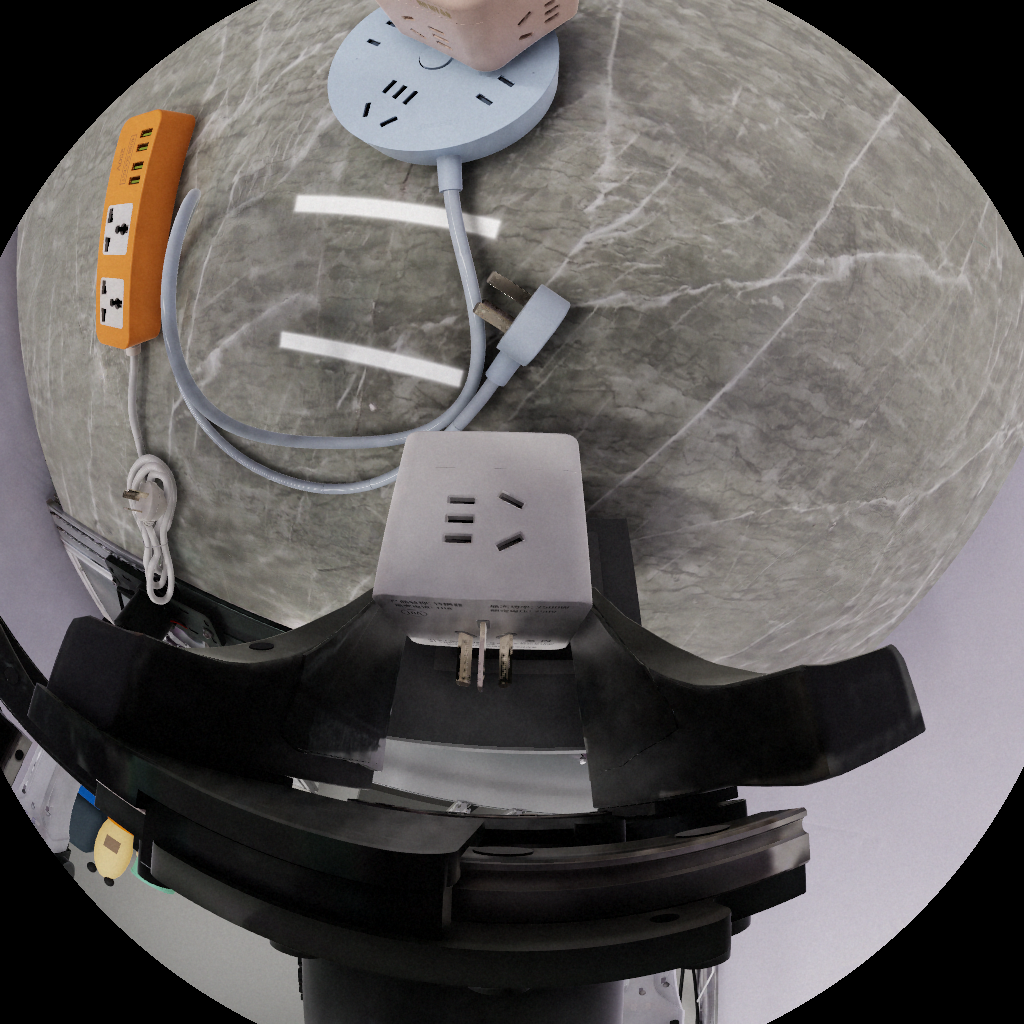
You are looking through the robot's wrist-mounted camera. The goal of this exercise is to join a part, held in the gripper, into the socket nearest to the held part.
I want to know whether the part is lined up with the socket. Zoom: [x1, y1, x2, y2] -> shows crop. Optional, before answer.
[270, 390, 620, 740]
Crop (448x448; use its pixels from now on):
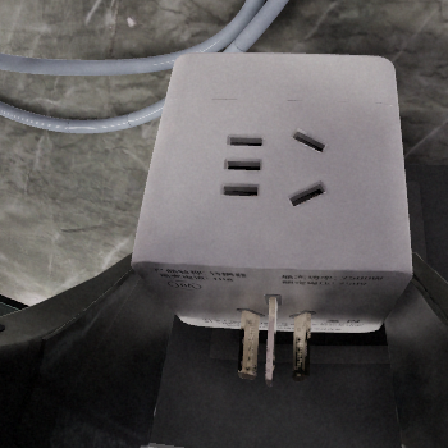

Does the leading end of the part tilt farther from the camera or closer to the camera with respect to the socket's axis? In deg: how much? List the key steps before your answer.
If it were straight, the part would be seen about 28° from end-on
It's seen about 21° from end-on
Its back end leans 28 - 21 = 7° closer to the camera, so its leading end points farther from the camera
Answer: 7° farther

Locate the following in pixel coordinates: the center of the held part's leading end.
(284, 244)

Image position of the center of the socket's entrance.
(323, 264)

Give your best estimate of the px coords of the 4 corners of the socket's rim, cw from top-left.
(246, 193), (404, 194), (414, 345), (229, 341)

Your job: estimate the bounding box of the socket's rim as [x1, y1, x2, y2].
[229, 193, 414, 345]

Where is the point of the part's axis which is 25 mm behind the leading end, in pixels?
(281, 212)

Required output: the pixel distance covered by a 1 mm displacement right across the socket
2.8

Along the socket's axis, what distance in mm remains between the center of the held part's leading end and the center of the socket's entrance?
16.3 mm

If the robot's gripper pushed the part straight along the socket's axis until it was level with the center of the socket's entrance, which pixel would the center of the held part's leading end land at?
(288, 265)
